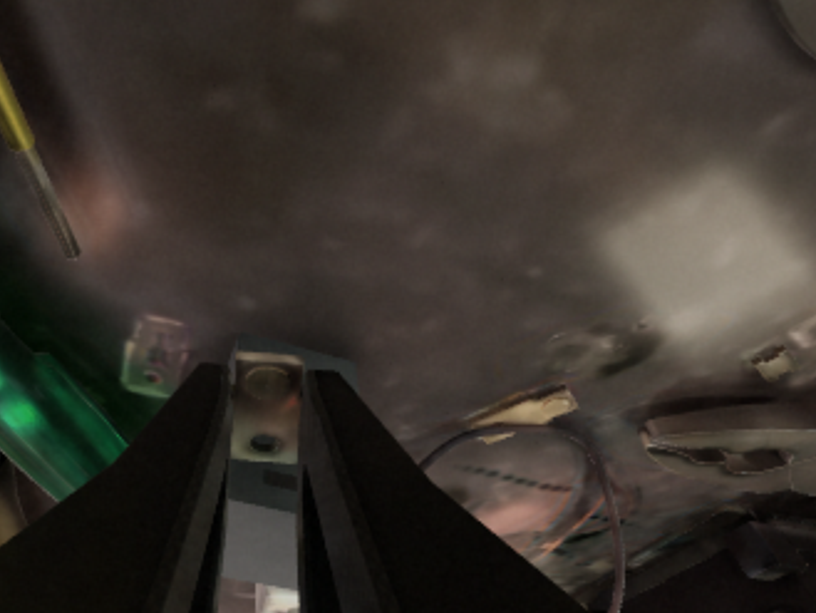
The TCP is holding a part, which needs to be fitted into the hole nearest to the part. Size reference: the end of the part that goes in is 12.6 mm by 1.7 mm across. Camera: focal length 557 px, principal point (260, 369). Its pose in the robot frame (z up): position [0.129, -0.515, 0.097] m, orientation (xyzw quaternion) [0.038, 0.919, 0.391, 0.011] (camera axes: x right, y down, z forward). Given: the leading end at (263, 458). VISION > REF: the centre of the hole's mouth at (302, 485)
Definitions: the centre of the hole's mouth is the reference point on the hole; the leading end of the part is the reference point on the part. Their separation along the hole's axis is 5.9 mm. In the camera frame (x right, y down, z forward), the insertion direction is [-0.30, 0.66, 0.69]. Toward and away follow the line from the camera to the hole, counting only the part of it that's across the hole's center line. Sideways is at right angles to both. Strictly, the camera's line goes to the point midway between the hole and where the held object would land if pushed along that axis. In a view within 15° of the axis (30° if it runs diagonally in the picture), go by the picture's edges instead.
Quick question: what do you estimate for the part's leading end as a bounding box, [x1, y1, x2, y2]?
[227, 451, 297, 464]

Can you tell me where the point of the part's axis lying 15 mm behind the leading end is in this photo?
(266, 404)

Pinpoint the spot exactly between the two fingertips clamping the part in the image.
(266, 399)

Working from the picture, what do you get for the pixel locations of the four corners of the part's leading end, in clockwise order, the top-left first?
(228, 451), (297, 456), (297, 464), (227, 459)

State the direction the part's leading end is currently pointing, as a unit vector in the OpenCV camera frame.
[-0.04, 0.69, 0.72]

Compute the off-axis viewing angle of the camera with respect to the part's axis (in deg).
35

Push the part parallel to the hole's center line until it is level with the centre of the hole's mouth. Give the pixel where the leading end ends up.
(253, 475)

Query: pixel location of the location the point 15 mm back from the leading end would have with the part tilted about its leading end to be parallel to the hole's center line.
(291, 406)

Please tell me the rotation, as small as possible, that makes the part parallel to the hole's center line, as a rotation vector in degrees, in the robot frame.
[0, 0, -15]

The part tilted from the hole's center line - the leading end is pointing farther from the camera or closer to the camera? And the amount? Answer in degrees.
8° farther

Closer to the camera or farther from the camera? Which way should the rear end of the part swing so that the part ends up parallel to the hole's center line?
Farther

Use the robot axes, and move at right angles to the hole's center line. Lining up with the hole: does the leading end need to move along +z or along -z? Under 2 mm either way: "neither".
neither

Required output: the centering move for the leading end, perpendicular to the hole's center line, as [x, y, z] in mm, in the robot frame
[-9.1, 3.7, 0.3]

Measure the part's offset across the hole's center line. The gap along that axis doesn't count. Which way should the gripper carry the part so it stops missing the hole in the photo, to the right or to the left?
It should carry it to the right.

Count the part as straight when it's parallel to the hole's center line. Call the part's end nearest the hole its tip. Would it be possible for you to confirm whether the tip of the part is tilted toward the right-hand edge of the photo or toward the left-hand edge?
It is tilted toward the right-hand edge.

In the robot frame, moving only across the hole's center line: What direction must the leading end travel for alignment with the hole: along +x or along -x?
-x
